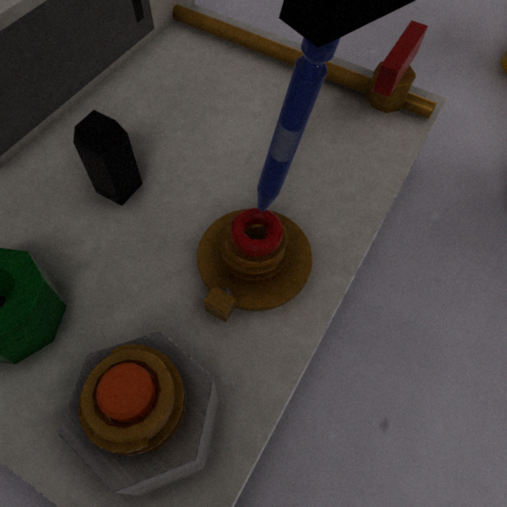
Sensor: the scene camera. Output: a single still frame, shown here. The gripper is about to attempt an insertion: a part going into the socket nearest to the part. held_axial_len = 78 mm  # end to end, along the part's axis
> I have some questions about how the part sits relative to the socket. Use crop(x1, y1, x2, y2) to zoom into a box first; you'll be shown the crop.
crop(190, 140, 320, 270)
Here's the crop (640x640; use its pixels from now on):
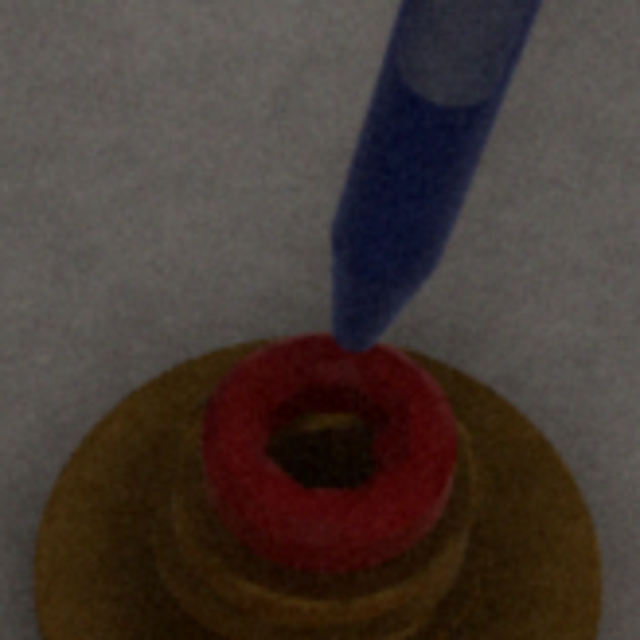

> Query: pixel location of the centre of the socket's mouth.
[330, 426]

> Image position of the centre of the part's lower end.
[354, 333]

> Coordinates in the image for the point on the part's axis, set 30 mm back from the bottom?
[457, 40]

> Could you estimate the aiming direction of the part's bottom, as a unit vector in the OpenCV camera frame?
[-0.18, 0.48, 0.86]

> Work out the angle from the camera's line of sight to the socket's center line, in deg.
34°

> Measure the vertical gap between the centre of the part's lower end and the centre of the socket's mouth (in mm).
1.4 mm

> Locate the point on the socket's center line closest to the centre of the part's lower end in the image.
[331, 415]

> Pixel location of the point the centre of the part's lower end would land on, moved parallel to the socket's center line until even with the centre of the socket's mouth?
[353, 345]

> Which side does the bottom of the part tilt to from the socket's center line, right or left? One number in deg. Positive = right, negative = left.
-9

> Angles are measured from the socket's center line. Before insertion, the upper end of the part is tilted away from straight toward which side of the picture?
Right

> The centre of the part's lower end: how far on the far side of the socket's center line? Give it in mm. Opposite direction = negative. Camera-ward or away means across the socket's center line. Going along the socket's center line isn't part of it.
+7.0

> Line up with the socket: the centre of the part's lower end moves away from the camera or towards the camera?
towards
